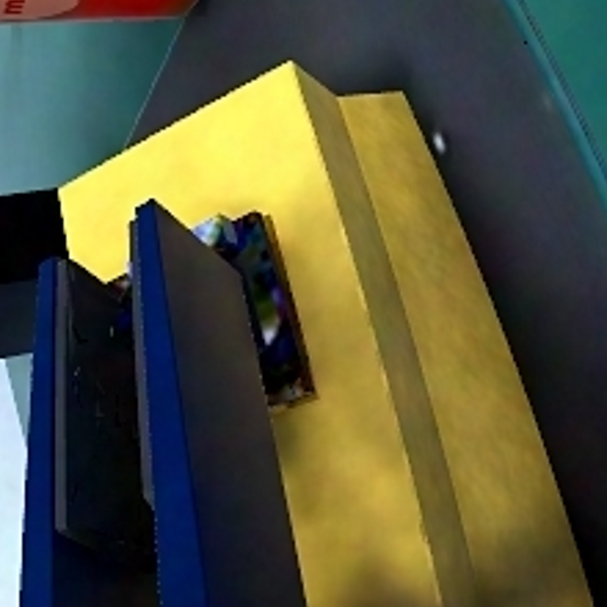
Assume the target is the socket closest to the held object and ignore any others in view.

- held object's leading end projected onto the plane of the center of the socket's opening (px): (211, 336)

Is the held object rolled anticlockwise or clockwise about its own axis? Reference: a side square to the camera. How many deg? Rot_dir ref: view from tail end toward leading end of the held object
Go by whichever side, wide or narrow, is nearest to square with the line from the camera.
anticlockwise, 31 deg
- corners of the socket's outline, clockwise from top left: (124, 279), (270, 211), (319, 399), (158, 450)

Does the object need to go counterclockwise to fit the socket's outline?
No

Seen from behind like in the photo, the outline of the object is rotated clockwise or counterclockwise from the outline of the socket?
counterclockwise
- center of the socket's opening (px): (213, 334)
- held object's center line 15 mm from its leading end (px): (167, 326)
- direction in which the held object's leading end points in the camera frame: [0.55, 0.17, 0.82]
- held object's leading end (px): (207, 335)

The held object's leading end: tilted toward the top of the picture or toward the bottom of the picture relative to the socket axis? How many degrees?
down, 1 deg
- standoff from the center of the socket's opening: 2 mm
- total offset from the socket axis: 1 mm
